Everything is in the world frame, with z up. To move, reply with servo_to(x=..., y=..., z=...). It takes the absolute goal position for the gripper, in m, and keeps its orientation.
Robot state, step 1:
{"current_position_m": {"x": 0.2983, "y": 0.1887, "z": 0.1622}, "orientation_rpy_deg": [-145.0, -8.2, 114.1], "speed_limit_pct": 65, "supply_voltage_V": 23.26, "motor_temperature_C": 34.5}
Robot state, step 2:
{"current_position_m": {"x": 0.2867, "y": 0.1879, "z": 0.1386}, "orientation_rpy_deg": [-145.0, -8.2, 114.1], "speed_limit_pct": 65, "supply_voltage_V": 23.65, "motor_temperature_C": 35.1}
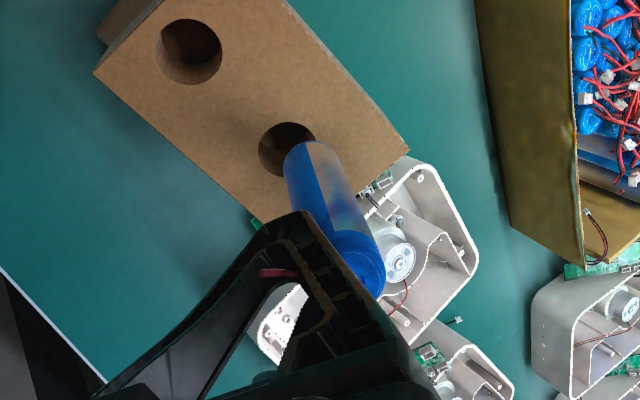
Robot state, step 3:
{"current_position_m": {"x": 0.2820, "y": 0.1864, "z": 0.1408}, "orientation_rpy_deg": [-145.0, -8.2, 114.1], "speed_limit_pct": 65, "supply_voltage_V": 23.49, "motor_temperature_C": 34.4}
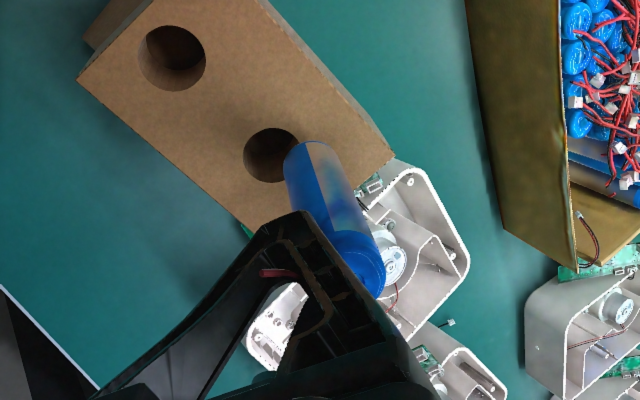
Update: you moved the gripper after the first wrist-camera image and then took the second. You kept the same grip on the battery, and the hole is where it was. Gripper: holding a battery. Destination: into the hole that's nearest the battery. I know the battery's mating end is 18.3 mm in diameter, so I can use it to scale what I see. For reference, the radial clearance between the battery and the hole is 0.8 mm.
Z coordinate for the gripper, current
0.1408 m

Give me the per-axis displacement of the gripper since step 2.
{"x": -0.0047, "y": -0.0015, "z": 0.0022}
